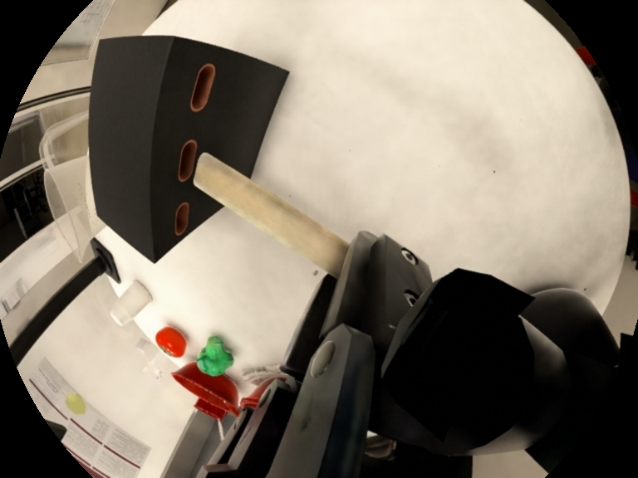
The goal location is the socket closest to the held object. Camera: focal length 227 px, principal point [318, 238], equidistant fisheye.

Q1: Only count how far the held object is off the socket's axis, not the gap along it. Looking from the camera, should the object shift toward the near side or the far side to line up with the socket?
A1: Far side
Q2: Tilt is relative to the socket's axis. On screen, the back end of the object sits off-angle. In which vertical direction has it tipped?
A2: Down
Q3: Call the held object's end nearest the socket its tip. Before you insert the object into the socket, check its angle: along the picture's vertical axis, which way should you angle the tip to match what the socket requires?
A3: Down
